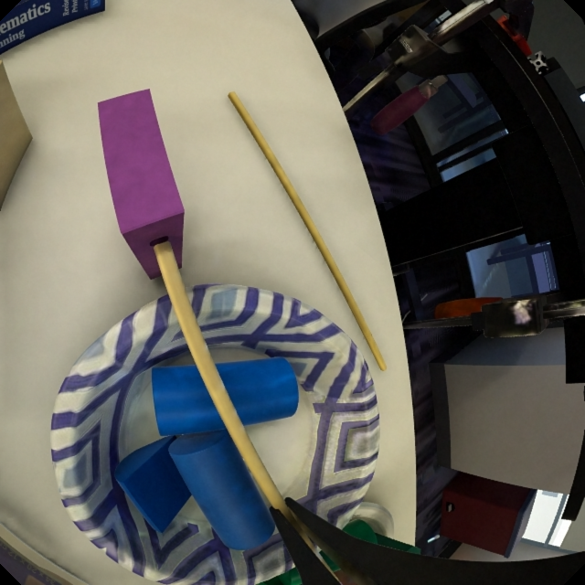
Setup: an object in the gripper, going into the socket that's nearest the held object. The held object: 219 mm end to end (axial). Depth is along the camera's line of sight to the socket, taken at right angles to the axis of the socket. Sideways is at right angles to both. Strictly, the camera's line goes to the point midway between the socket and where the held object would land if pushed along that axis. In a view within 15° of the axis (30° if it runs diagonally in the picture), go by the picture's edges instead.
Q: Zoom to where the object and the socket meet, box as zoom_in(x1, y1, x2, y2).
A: zoom_in(90, 180, 230, 320)
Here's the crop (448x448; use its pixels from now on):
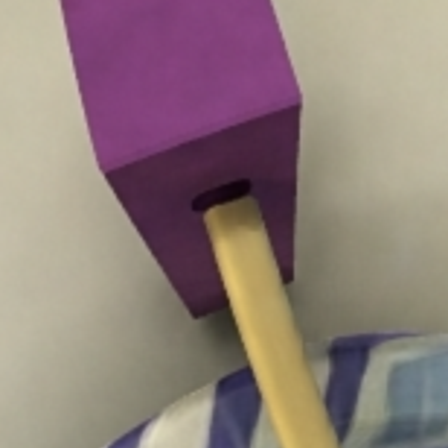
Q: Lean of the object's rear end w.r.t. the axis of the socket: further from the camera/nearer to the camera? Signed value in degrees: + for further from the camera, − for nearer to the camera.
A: 4
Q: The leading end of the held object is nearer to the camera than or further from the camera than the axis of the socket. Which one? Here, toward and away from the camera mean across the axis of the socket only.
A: Nearer
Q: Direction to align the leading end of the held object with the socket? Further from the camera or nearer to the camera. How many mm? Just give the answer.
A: 3.8 mm further
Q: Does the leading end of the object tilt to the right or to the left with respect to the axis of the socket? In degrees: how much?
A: 2° right
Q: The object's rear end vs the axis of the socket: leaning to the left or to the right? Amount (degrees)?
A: 2° left
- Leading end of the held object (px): (229, 206)
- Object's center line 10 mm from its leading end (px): (262, 312)
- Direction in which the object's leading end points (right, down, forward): [-0.33, -0.94, -0.09]
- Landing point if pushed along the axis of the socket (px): (221, 182)
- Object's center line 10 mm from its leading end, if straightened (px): (265, 310)
